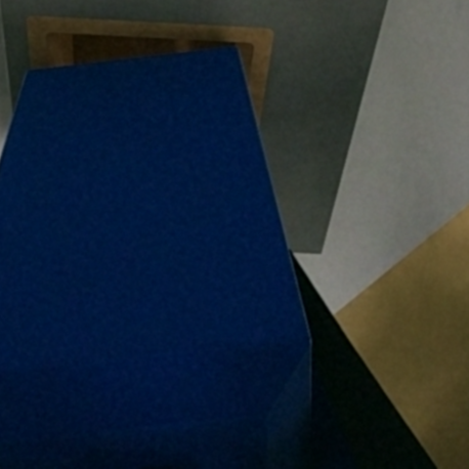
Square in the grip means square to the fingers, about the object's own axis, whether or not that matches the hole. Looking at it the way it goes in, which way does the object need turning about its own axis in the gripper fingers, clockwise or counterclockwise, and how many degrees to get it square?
9° clockwise
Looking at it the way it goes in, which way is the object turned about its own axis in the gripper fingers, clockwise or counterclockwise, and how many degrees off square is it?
9° counterclockwise
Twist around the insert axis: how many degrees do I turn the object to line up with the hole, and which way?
9°, clockwise
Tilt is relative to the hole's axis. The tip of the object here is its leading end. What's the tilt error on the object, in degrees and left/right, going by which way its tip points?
3° left
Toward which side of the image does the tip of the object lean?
Left
